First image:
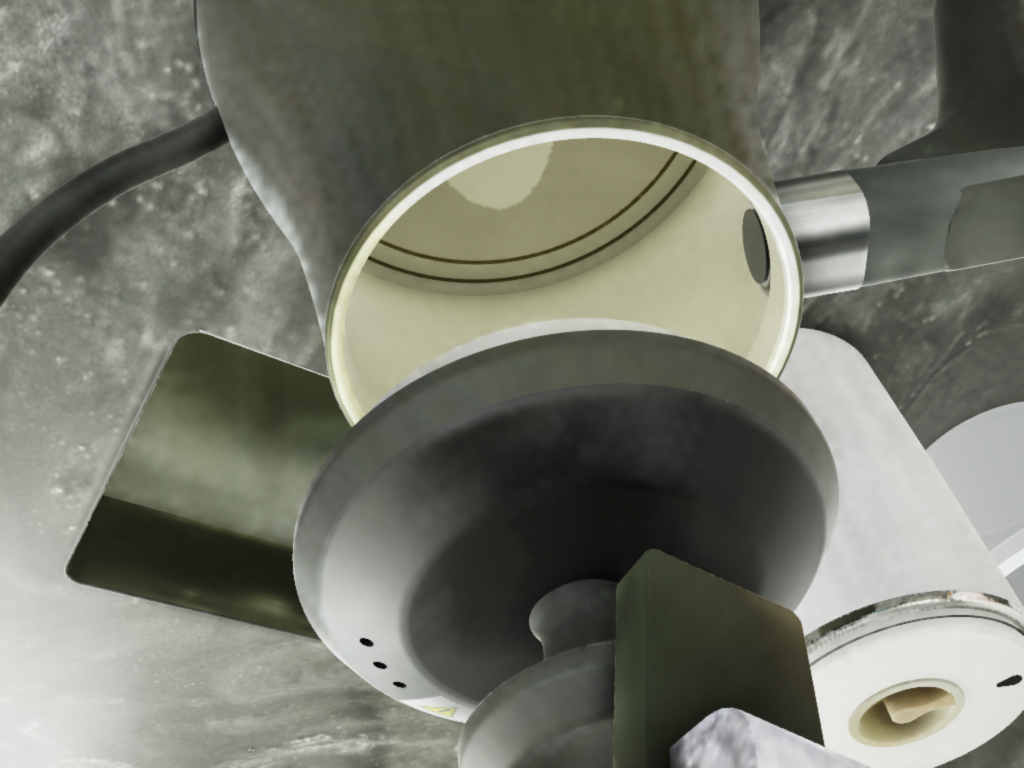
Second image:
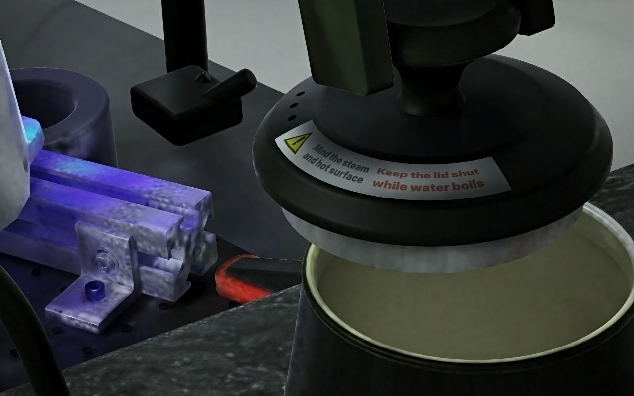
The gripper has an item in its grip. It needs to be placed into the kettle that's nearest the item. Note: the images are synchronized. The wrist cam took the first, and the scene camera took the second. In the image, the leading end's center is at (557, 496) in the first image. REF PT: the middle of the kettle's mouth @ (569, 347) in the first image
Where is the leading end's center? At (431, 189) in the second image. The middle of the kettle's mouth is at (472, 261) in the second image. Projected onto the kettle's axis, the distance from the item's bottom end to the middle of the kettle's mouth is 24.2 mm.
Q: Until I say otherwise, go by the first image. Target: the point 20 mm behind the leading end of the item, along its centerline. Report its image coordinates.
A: (580, 598)

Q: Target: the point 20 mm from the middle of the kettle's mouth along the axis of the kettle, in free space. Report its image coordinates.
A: (591, 426)

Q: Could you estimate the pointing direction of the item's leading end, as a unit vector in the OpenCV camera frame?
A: [-0.12, -0.63, 0.77]

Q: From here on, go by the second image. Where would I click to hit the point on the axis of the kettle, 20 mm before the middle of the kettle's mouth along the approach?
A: (473, 189)

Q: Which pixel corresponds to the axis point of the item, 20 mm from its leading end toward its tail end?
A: (431, 111)

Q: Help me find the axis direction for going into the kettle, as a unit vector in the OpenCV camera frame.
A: [0.04, 0.85, 0.52]

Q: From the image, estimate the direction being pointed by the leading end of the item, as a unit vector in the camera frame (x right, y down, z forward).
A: [0.04, 0.86, 0.52]

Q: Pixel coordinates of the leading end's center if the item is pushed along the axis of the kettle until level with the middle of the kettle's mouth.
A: (432, 278)

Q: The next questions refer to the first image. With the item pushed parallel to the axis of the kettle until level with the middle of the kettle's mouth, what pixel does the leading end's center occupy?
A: (534, 396)

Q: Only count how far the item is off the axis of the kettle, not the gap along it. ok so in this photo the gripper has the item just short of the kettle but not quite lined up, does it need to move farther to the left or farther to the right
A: farther to the right

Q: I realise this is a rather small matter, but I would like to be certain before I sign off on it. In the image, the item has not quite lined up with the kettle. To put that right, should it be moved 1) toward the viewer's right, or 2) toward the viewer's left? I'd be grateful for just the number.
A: 1

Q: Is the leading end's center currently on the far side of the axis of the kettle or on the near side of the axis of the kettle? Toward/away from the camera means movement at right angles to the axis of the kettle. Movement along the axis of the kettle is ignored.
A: far side

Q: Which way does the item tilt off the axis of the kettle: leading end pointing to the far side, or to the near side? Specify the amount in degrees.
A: 0°

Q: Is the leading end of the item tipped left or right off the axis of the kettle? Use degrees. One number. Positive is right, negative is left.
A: 0

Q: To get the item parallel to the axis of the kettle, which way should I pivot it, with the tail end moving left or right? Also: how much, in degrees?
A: 0°

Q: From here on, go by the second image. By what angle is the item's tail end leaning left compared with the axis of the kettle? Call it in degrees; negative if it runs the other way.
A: 0

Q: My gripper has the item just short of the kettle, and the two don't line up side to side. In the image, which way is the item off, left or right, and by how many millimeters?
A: Left, 9.4 mm

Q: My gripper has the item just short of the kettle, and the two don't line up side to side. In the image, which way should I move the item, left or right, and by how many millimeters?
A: Right, 9.4 mm
